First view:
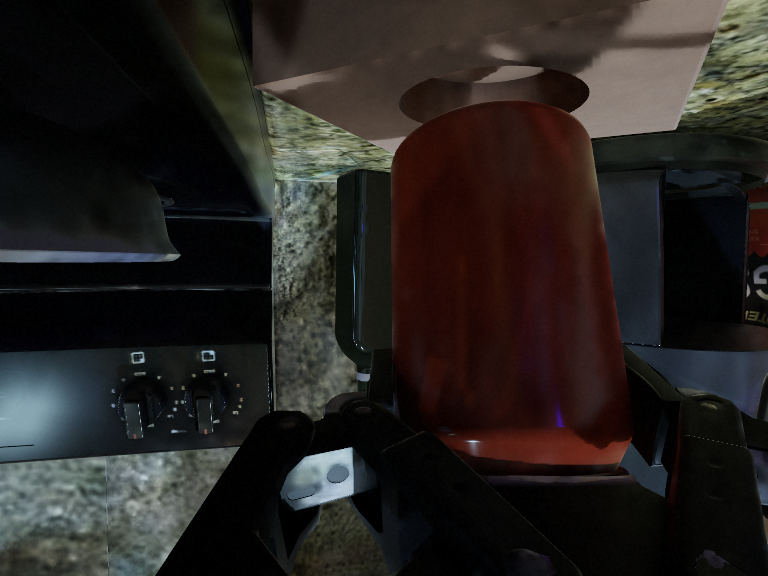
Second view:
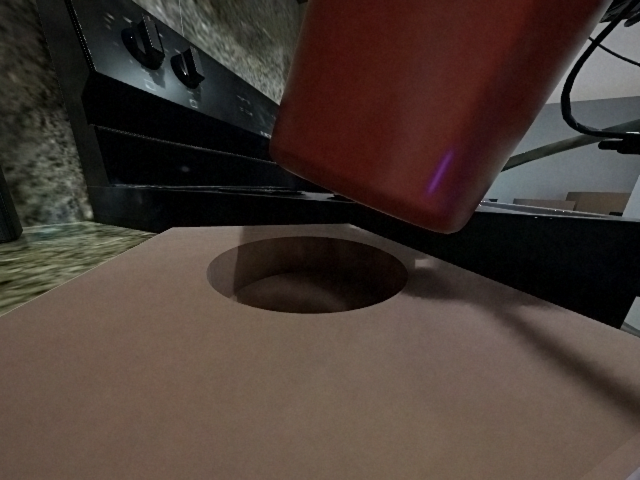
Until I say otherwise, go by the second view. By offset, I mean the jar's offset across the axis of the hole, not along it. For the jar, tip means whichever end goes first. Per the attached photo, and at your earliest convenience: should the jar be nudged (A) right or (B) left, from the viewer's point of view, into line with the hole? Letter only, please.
B

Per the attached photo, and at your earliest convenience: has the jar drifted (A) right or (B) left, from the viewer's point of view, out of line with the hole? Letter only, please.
A

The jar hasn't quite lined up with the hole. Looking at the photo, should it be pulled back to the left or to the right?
It should be pulled back to the left.

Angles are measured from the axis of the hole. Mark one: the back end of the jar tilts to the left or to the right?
right

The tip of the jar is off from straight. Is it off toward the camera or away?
away

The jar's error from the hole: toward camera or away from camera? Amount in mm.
Away from camera, 3 mm.

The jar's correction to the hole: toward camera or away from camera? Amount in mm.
Toward camera, 3 mm.
